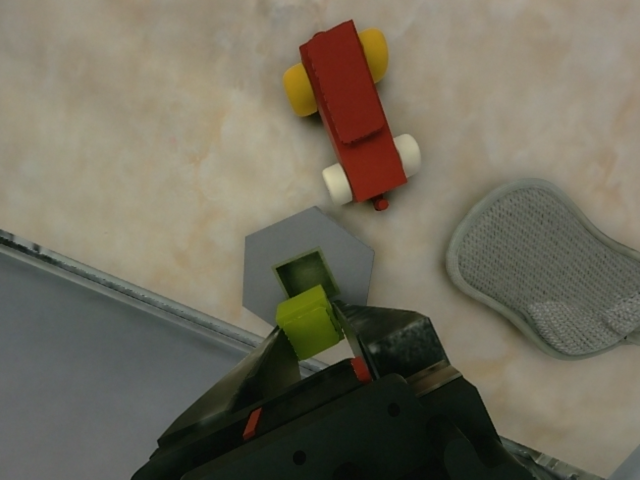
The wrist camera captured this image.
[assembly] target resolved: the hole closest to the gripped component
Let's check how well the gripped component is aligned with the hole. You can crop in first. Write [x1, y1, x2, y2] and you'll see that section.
[210, 210, 390, 390]
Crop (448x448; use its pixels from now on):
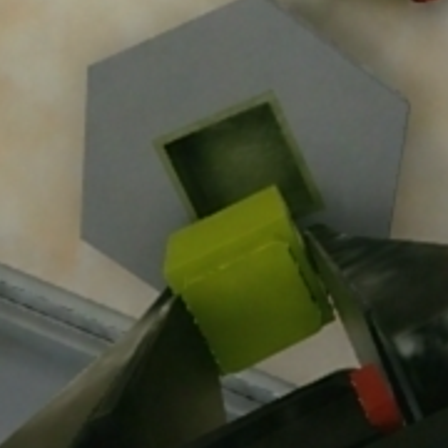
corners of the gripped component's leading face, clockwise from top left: (168, 235), (275, 183), (321, 278), (219, 328)
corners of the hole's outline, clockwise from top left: (162, 145), (268, 100), (314, 203), (211, 244)
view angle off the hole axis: 22 degrees

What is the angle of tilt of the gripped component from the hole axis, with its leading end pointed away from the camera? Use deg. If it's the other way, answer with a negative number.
3
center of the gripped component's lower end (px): (246, 257)
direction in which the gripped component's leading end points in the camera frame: [-0.13, -0.16, 0.98]

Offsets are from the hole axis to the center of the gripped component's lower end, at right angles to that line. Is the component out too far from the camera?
Yes

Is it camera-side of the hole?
No.
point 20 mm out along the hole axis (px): (229, 205)

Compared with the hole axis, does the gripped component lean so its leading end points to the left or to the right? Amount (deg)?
left, 9 degrees
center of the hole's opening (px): (238, 174)

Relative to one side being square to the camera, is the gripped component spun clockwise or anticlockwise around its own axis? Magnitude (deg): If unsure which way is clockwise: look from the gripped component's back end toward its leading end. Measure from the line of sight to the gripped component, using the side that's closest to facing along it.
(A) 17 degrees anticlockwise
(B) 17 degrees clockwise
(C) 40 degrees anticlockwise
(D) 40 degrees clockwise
A
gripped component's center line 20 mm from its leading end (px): (253, 300)

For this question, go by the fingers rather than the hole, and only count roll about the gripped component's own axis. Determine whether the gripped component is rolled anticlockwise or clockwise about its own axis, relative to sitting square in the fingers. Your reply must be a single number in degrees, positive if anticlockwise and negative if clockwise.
2
